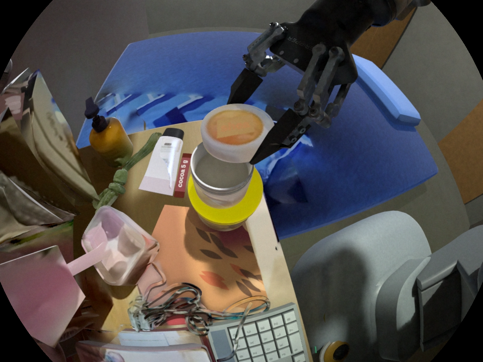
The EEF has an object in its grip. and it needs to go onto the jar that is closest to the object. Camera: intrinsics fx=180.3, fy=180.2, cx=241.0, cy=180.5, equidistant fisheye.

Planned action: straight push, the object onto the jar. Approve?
Not yet. Swing the object's top 7° to the right and 5° nearer to the camera, pivoting on its lower end. Shift the object 11.8 mm to the left and 23.6 mm nearer to the camera. Then slide it straight on.

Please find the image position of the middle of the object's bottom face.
(237, 135)

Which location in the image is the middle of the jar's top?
(222, 160)

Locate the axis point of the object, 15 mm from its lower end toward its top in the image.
(237, 124)

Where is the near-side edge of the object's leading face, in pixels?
(234, 163)

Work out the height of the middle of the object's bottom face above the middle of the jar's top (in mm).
11.4 mm

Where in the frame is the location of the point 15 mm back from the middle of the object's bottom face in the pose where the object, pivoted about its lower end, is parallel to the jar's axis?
(239, 125)

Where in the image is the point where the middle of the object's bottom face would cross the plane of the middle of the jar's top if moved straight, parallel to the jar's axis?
(236, 142)
